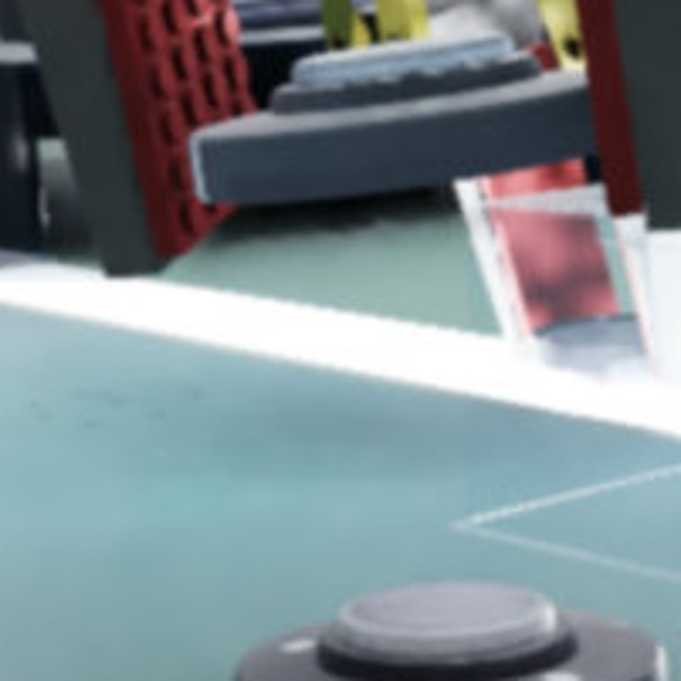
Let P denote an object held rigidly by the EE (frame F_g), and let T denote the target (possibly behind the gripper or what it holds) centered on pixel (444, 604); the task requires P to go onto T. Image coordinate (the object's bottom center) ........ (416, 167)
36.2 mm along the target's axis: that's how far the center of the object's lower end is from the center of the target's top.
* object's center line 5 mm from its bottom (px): (408, 105)
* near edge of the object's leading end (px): (417, 188)
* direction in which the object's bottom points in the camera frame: [0.14, 0.97, 0.21]
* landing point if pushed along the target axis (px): (438, 597)
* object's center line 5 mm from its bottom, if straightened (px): (413, 105)
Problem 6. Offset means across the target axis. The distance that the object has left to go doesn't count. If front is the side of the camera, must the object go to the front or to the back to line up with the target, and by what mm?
To the front, 2 mm.
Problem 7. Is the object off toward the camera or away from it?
away
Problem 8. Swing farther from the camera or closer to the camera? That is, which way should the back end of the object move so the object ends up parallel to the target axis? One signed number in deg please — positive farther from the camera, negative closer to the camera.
0
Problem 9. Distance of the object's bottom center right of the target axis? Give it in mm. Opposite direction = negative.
0
